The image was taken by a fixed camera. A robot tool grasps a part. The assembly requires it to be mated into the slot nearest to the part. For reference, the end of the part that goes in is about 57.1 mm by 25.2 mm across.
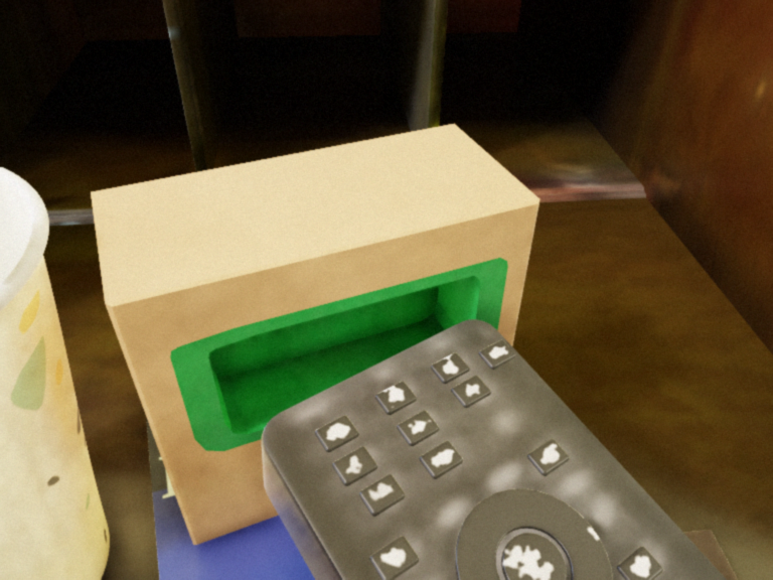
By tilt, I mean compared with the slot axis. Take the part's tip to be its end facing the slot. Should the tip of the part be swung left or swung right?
It should be swung right.
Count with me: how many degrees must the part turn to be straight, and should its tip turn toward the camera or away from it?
14.5 degrees, away from the camera.
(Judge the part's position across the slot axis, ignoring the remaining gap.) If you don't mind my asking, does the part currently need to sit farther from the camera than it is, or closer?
closer
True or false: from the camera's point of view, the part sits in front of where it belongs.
False
